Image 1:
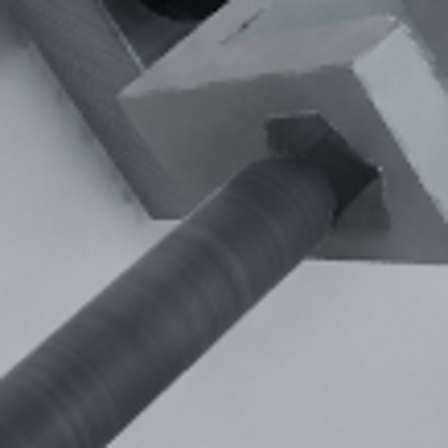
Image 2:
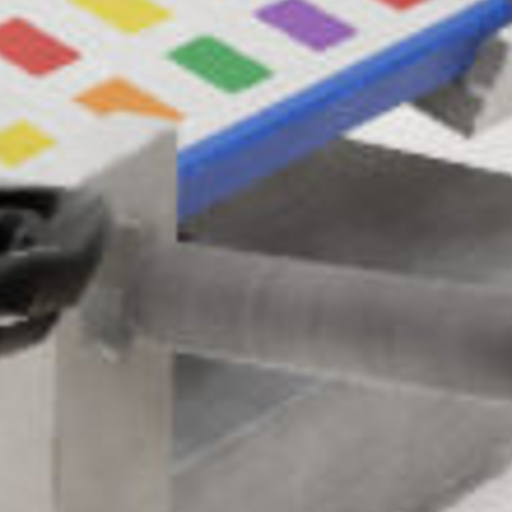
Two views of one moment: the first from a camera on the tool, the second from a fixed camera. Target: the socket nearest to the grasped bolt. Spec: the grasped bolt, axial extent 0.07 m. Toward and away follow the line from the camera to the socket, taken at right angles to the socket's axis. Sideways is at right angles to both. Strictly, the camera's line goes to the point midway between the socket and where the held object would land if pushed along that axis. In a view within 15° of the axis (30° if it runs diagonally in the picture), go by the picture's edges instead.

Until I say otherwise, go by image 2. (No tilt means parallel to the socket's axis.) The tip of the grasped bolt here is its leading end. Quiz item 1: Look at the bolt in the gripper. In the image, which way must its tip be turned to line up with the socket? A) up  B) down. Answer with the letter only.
A
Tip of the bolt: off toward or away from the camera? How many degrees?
Away, 5°
